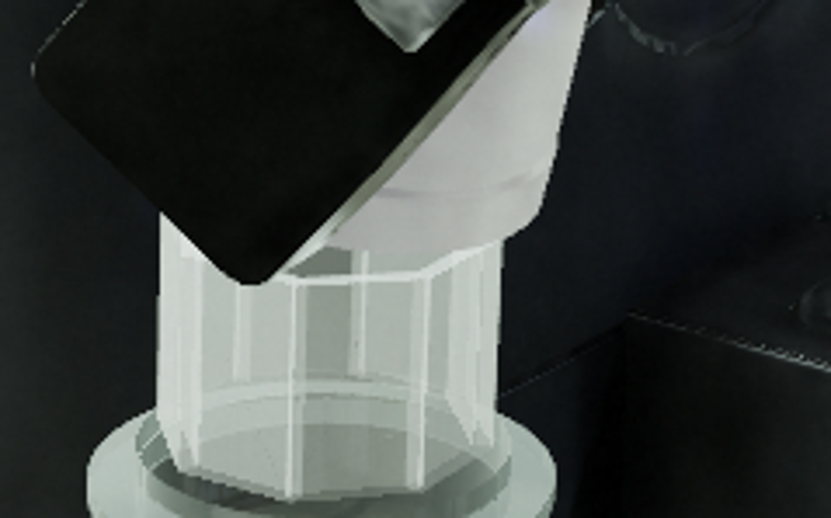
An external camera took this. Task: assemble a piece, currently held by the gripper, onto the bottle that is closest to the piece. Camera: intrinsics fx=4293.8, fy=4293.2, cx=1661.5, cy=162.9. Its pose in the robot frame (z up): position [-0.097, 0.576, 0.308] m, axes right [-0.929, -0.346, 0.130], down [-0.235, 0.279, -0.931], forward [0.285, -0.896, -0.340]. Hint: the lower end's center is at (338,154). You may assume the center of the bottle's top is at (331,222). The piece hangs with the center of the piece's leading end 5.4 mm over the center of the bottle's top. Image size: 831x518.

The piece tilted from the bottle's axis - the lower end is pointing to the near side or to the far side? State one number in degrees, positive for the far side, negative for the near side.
5
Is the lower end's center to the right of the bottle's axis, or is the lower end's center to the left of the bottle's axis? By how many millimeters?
right, 0.3 mm
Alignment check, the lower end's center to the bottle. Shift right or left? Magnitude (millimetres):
left, 0.3 mm
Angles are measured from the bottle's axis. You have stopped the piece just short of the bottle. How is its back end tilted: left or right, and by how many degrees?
Right, 11°
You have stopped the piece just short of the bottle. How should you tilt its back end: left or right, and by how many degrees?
Left, 11°
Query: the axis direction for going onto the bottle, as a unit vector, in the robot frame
[0.00, 0.00, -1.00]
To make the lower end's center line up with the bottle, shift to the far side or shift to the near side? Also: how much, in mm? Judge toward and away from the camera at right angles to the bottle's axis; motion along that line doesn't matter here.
far side, 0.3 mm
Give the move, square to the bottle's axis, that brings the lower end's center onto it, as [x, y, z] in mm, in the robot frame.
[0.4, 0.0, 0.0]
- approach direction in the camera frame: [-0.13, 0.93, 0.34]
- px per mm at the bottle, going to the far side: 5.2
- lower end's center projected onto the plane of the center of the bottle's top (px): (336,224)
